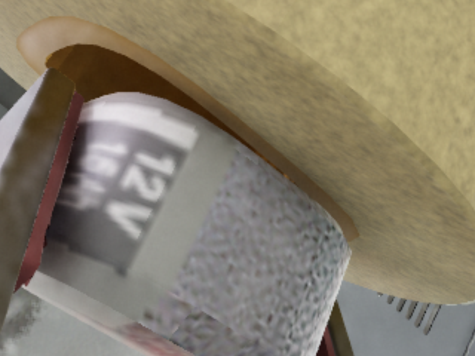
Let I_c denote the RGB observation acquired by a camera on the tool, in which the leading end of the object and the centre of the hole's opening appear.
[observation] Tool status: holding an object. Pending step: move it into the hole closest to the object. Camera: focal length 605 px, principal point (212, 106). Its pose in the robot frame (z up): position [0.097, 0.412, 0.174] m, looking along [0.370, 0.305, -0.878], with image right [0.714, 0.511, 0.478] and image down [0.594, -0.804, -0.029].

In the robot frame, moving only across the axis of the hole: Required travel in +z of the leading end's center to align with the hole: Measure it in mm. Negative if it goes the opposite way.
-6.4
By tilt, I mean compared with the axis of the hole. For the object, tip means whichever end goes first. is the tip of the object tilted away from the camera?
yes
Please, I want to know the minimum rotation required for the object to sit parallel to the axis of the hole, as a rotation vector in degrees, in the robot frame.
[7, 0, -1]
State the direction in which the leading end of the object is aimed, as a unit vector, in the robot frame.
[-0.02, 0.99, -0.13]
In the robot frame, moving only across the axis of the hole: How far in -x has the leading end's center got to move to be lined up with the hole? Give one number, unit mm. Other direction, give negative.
6.2
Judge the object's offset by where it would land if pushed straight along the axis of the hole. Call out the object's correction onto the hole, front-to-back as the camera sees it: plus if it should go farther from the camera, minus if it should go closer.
+3.4 mm
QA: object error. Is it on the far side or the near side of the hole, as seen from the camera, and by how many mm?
Near side, 3.4 mm
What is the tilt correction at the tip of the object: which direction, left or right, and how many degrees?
Right, 4°
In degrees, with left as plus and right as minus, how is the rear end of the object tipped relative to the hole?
-4°
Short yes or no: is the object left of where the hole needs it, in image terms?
No
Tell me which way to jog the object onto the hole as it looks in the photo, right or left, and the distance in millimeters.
Left, 8.3 millimeters
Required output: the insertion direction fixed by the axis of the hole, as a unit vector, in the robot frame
[0.00, 1.00, 0.00]
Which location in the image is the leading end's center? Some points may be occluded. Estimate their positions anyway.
(201, 178)
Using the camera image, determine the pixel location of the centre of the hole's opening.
(174, 139)
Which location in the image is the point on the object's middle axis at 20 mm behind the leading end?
(151, 277)
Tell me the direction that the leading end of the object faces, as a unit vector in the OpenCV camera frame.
[0.43, -0.81, 0.41]
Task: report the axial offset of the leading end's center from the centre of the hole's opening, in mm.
4.3 mm
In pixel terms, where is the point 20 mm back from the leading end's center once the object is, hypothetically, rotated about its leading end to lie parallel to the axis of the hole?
(143, 273)
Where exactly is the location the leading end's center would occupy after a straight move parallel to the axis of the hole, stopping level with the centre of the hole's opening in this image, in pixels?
(213, 159)
